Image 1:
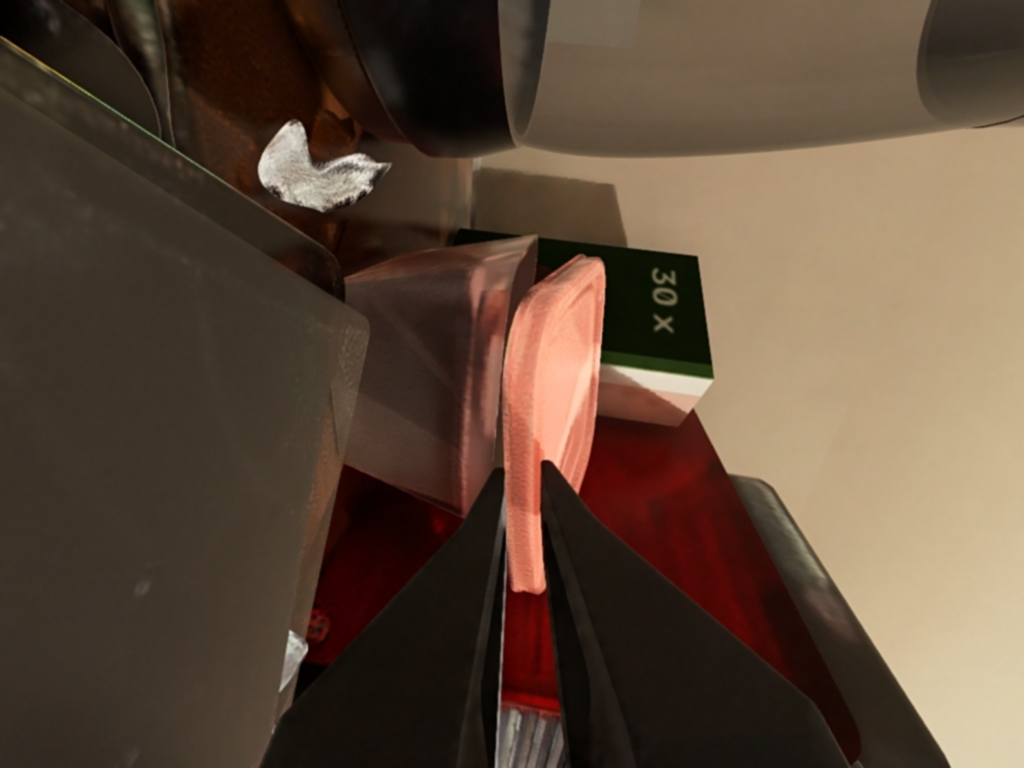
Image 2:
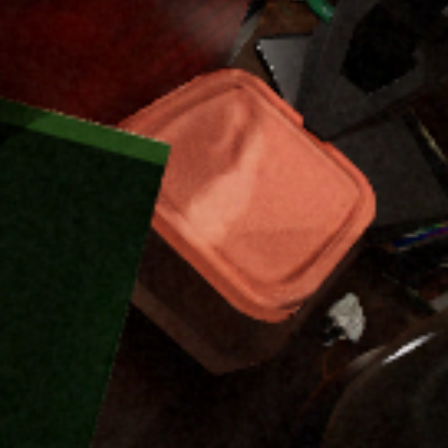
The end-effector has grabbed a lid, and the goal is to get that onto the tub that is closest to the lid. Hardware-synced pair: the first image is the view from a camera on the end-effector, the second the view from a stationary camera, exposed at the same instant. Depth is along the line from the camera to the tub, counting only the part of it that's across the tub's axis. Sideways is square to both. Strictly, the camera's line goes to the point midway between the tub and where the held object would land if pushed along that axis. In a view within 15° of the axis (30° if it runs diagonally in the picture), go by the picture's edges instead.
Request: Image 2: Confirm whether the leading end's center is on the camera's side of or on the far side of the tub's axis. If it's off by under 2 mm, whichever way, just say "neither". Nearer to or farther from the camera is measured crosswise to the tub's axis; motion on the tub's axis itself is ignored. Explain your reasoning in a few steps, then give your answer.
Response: Image 2: leading end at (246, 184), tub at (236, 230)
Image 1: leading end at (555, 407), tub at (516, 369)
Let g be the gap along the axis, d the offset away from image 2's camera, and s the offset to the right in image 2
s ≈ -5.2 mm
In image 2 it looks 20.2 mm out along the axis: 0.55 g + 0.84 d + 0.01 s = 20.2
In image 1 it looks 17.1 mm out along the axis: 1.0 g - 0.05 d - 0.05 s = 17.1
Solving: g = 17.5 mm, d = 12.7 mm
Answer: far side
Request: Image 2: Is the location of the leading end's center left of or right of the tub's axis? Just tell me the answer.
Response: left
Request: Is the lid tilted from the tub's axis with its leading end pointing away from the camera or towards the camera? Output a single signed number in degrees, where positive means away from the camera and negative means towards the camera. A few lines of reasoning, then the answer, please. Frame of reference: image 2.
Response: Leading end at (246, 184)
10 mm back along its center line: (256, 170)
If it were straight, that would be at (251, 171)
The difference has a component of 3.1 px away from the camera
At about 1.84 px/mm, that's 3.1 / 1.84 = 1.7 mm
Its tail end leans asin(1.7 / 10) = 10° that way, so its leading end points towards the camera
Answer: -10
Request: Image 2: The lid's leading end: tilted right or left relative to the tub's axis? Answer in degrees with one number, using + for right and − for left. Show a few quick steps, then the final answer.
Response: Leading end at (246, 184)
10 mm back along its center line: (256, 170)
If it were straight, that would be at (251, 171)
The difference has a component of 4.1 px right
At about 2.33 px/mm, that's 4.1 / 2.33 = 1.8 mm
Its tail end leans asin(1.8 / 10) = 10° that way, so its leading end points left
Answer: -10
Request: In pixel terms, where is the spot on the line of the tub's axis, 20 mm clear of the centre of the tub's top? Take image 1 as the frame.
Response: (565, 376)
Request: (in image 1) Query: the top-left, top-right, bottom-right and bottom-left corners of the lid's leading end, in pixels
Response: (498, 310), (588, 247), (577, 445), (510, 621)
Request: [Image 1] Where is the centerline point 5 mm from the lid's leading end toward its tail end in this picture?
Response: (567, 408)
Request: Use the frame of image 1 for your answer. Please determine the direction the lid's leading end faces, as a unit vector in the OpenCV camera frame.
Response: [-0.94, -0.13, 0.32]
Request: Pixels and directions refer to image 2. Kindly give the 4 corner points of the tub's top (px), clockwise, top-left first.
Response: (77, 229), (223, 109), (379, 231), (254, 385)
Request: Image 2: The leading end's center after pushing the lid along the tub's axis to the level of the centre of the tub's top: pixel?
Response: (236, 205)
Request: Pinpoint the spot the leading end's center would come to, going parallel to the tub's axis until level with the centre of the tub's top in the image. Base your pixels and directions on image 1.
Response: (510, 400)
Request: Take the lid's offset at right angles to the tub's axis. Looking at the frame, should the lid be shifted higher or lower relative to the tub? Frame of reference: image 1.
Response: Higher
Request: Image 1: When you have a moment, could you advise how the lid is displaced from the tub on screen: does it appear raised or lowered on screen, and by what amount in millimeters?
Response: Lowered, 12.6 mm
